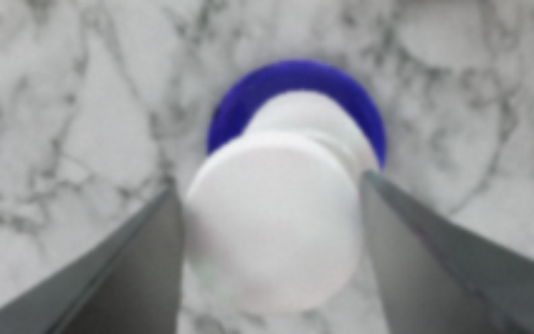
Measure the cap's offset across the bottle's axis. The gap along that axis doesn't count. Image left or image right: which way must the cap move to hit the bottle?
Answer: Image right
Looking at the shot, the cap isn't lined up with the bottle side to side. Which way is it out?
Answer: Left
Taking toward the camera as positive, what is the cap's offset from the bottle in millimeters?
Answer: 1.3 mm
